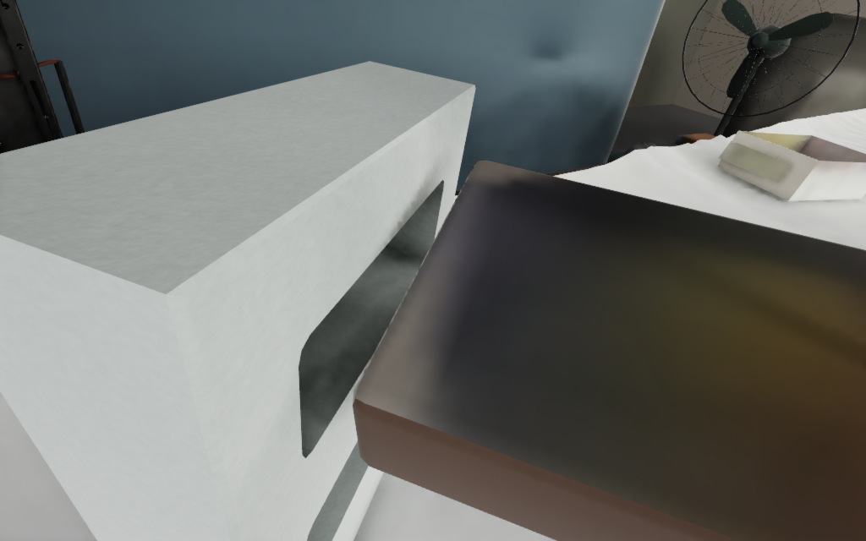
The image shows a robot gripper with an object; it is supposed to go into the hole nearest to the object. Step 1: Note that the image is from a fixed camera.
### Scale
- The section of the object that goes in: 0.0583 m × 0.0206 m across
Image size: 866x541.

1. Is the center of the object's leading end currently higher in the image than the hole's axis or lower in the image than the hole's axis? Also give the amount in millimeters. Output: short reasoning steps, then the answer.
Leading end at (425, 283), hole at (390, 289)
Gap along the axis ≈ 7.6 mm
Pushed straight in, it lands at (385, 271)
Its miss has a component of 15.7 px toward the top of the picture
Scale that way ≈ 5.37 px/mm
Offset = 15.7 / 5.37 = 2.9 mm
Final answer: Higher, 2.9 mm

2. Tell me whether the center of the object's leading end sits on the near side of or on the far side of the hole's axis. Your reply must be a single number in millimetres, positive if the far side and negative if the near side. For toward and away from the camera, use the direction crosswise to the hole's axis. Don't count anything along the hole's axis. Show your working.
Leading end at (425, 283), hole at (390, 289)
Gap along the axis ≈ 7.6 mm
Pushed straight in, it lands at (385, 271)
Its miss has a component of 9.5 px to the near side
Scale that way ≈ 1.41 px/mm
Offset = 9.5 / 1.41 = 6.7 mm
Final answer: -6.7

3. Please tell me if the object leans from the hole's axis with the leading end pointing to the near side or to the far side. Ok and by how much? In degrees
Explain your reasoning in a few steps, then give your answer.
Leading end at (425, 283)
50 mm back along its center line: (730, 375)
If it were straight, that would be at (726, 378)
The difference has a component of 3.1 px to the near side
At about 3.6 px/mm, that's 3.1 / 3.6 = 0.9 mm
Its tail end leans asin(0.9 / 50) = 1° that way, so its leading end points to the far side
Final answer: Far side, 1°

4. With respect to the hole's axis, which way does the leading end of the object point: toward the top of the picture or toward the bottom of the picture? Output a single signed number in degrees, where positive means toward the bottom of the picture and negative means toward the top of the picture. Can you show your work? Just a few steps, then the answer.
Leading end at (425, 283)
50 mm back along its center line: (730, 375)
If it were straight, that would be at (726, 378)
The difference has a component of 4.0 px toward the top of the picture
At about 6.46 px/mm, that's 4.0 / 6.46 = 0.6 mm
Its tail end leans asin(0.6 / 50) = 1° that way, so its leading end points toward the bottom of the picture
Final answer: +1

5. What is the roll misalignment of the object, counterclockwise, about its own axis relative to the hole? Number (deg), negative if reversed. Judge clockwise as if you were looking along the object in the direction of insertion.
+12

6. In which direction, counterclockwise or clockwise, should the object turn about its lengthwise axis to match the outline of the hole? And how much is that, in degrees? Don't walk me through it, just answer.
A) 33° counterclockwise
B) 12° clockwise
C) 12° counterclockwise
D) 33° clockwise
B

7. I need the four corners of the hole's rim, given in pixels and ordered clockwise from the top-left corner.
(445, 176), (430, 262), (302, 466), (297, 349)

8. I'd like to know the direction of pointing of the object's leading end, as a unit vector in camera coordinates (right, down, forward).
[-0.94, -0.28, 0.19]

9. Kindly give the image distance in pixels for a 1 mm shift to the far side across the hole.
1.3

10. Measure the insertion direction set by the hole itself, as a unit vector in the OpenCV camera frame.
[-0.94, -0.29, 0.17]

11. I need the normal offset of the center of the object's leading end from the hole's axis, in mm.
7.4 mm
